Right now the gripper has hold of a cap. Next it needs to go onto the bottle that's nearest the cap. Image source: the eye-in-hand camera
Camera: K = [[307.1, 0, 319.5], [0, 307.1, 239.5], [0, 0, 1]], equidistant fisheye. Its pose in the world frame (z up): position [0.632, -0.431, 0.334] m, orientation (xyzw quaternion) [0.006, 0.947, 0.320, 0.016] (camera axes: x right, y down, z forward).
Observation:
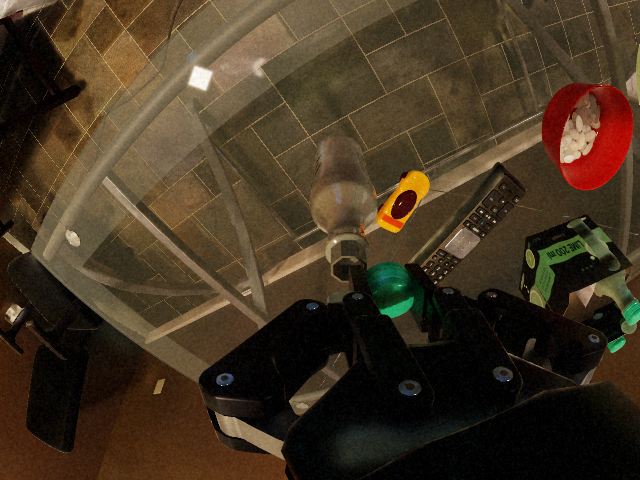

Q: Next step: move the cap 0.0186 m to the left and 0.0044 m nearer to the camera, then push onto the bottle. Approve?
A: Yes. It's already straight, so go ahead.
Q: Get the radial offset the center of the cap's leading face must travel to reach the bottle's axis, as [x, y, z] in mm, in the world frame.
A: [19.1, -1.2, 0.0]
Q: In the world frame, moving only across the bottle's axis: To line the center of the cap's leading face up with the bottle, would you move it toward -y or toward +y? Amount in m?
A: -y, 0.0012 m
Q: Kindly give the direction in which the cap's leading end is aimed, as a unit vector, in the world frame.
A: [0.02, 0.02, -1.00]
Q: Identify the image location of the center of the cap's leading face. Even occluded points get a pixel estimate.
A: (385, 279)
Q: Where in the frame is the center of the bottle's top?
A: (348, 269)
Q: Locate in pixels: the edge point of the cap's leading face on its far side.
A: (386, 296)
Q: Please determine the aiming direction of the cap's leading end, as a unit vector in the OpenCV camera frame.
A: [0.01, -0.59, 0.81]
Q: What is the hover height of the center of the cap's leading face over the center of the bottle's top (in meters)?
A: 0.0067 m
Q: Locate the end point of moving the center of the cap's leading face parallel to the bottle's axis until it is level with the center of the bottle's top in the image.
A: (383, 271)
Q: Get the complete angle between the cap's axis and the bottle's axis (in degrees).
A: 2°
